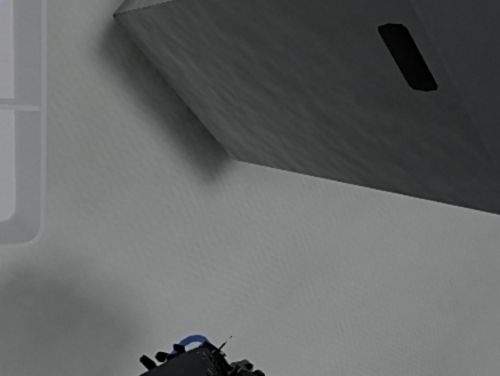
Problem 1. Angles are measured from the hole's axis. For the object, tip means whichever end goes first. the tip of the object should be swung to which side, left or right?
right
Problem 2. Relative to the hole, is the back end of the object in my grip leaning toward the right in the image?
Yes
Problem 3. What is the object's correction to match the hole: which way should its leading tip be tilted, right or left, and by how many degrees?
Right, 4 degrees
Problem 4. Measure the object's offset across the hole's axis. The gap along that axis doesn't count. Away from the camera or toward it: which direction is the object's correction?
Toward the camera.
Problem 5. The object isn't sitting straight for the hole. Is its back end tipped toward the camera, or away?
Away
